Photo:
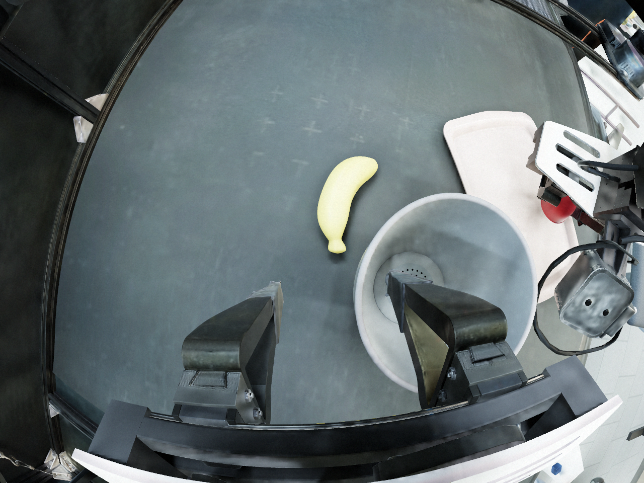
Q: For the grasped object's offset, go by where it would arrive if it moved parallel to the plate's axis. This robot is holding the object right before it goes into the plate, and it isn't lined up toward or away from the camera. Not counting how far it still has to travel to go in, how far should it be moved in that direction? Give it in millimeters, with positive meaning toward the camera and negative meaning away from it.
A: +31 mm

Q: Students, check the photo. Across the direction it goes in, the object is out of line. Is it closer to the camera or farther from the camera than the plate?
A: Farther

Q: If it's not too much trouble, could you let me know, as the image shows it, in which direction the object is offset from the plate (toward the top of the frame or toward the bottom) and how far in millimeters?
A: Toward the bottom of the frame, 17 mm

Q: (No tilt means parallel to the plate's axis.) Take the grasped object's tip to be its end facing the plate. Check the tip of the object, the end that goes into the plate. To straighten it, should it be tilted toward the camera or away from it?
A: Toward the camera

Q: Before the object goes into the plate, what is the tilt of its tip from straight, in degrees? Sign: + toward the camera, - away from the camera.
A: -11°

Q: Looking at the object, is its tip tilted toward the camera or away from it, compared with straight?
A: away

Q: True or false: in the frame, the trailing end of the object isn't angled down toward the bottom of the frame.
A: True

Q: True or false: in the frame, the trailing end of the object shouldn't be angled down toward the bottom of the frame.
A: False
